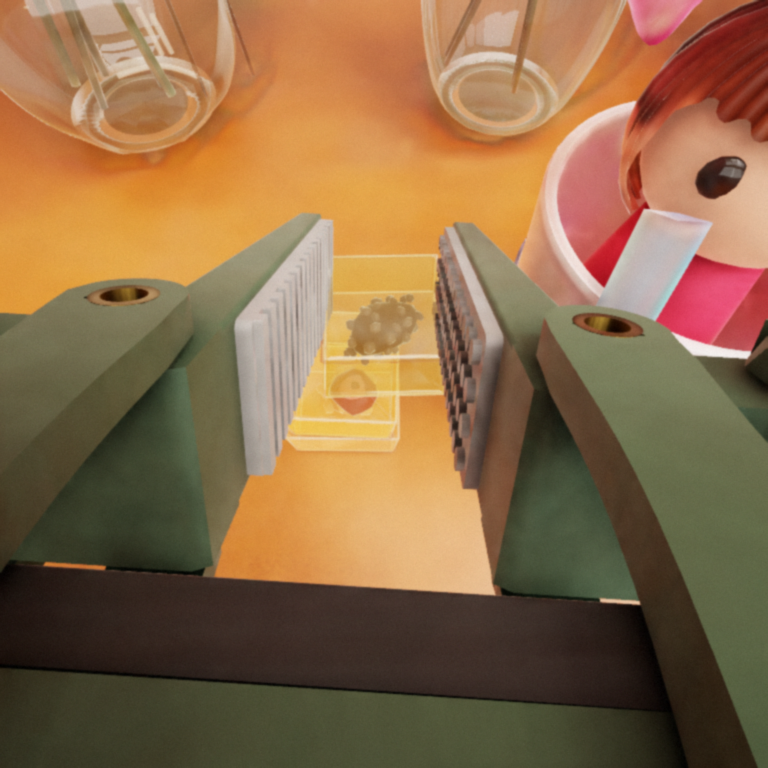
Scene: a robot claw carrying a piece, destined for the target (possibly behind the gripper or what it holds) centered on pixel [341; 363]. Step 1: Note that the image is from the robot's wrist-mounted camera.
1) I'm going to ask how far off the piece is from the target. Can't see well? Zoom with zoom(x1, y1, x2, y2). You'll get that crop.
zoom(240, 150, 600, 510)
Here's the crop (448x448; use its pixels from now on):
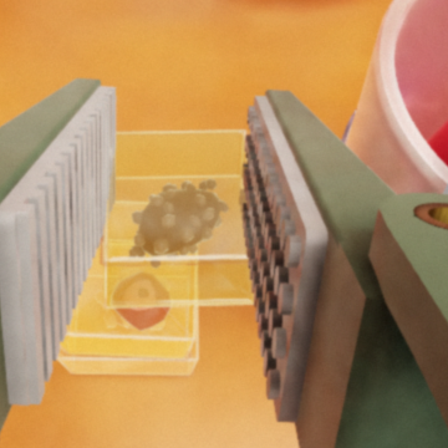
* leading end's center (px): (177, 238)
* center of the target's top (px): (126, 265)
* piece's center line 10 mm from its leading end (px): (178, 209)
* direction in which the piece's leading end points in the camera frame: [-0.02, 0.48, 0.88]
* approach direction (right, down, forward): [-0.02, 0.41, 0.91]
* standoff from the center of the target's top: 5 mm
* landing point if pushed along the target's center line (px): (177, 249)
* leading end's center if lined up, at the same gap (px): (125, 255)
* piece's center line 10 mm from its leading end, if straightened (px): (178, 212)

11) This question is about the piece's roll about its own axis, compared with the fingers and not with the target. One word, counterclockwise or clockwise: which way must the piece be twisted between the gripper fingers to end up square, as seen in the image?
clockwise

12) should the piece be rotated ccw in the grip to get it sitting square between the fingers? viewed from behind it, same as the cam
no

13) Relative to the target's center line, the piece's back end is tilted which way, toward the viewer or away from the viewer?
away

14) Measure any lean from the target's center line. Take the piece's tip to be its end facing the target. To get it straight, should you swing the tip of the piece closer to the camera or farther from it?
farther

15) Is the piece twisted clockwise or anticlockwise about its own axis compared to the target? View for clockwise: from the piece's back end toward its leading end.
anticlockwise

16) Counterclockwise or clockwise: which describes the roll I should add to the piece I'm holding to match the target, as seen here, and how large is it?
Clockwise, 4°.

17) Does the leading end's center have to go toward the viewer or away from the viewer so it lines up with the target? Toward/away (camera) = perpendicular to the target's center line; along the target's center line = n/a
toward

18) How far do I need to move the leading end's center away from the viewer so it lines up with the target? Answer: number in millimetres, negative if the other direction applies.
-3
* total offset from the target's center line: 11 mm
